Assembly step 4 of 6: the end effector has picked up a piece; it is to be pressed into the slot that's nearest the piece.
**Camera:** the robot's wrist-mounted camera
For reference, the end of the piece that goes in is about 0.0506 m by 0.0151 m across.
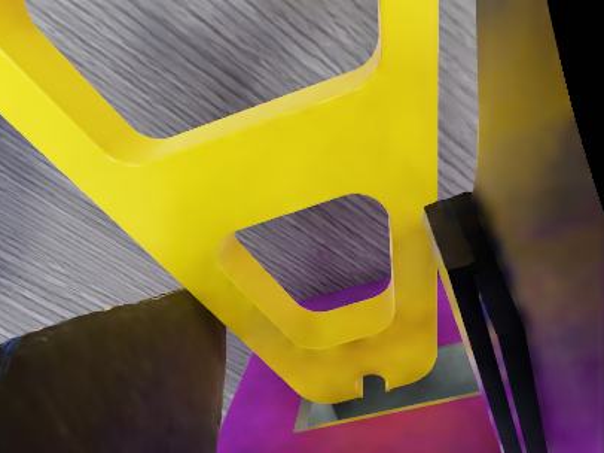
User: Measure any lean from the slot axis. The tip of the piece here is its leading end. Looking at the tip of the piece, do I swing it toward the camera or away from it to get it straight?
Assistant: Toward

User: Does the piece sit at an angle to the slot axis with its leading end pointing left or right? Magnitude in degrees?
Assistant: 2° right

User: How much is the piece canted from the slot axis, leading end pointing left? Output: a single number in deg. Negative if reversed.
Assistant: -2

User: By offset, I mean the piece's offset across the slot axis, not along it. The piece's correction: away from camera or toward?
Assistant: Toward the camera.

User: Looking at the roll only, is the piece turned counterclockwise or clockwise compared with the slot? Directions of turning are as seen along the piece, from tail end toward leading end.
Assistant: counterclockwise

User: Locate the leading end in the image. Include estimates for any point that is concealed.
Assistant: [374, 374]

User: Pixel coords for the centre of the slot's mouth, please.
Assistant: [414, 378]

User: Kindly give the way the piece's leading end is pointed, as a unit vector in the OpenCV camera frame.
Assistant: [0.32, 0.79, 0.53]

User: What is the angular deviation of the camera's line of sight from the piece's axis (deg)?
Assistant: 50

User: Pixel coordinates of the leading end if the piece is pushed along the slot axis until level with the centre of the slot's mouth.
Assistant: [375, 376]

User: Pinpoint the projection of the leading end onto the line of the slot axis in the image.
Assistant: [413, 376]
